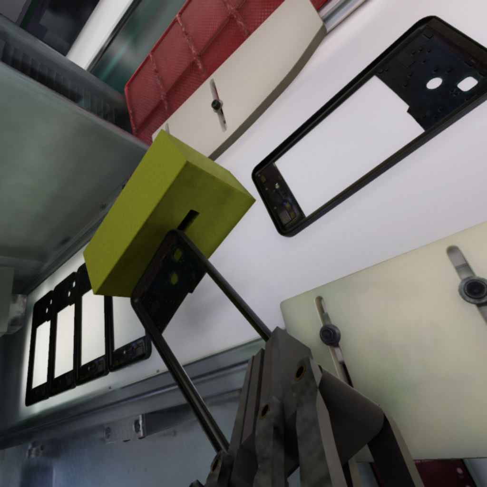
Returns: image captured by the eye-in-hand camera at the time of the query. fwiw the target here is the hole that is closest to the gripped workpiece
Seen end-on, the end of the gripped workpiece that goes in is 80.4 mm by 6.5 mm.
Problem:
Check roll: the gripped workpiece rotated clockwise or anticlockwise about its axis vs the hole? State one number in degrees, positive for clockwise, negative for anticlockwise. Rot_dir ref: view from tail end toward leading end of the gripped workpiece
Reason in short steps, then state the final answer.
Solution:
Across its leading end, its midline runs from x=132, y=295 to x=171, y=229
Matched to the hole, that would run from x=131, y=295 to x=173, y=229
So it's rolled about 2° anticlockwise
Answer: -2
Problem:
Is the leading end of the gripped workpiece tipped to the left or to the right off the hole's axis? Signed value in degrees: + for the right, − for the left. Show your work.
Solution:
Leading end at x=151, y=263
50 mm back along its center line: x=181, y=305
If it were straight, that would be at x=172, y=309
The difference has a component of 9.9 px to the right
At about 1.4 px/mm, that's 9.9 / 1.4 = 7.1 mm
Its tail end leans asin(7.1 / 50) = 8° that way, so its leading end points to the left
Answer: -8
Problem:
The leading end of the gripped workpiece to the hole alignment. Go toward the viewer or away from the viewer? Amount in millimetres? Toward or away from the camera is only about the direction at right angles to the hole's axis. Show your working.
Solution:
Leading end at x=151, y=263, hole at x=167, y=247
Gap along the axis ≈ 7.3 mm
Pushed straight in, it lands at x=149, y=257
Its miss has a component of 0.9 px away from the viewer
Scale that way ≈ 0.79 px/mm
Offset = 0.9 / 0.79 = 1.1 mm
Answer: 1.1 mm toward
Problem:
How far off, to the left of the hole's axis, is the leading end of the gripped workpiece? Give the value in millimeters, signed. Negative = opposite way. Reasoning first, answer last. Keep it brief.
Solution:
Leading end at x=151, y=263, hole at x=167, y=247
Gap along the axis ≈ 7.3 mm
Pushed straight in, it lands at x=149, y=257
Its miss has a component of 21.2 px to the left
Scale that way ≈ 1.21 px/mm
Offset = 21.2 / 1.21 = 17.5 mm
Answer: 17.5
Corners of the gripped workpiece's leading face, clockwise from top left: x=168, y=228, x=175, y=230, x=136, y=295, x=129, y=295
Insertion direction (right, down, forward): [-0.49, -0.65, 0.58]
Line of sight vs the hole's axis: 47 deg
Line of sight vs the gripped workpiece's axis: 50 deg
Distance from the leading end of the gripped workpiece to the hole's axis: 17.6 mm
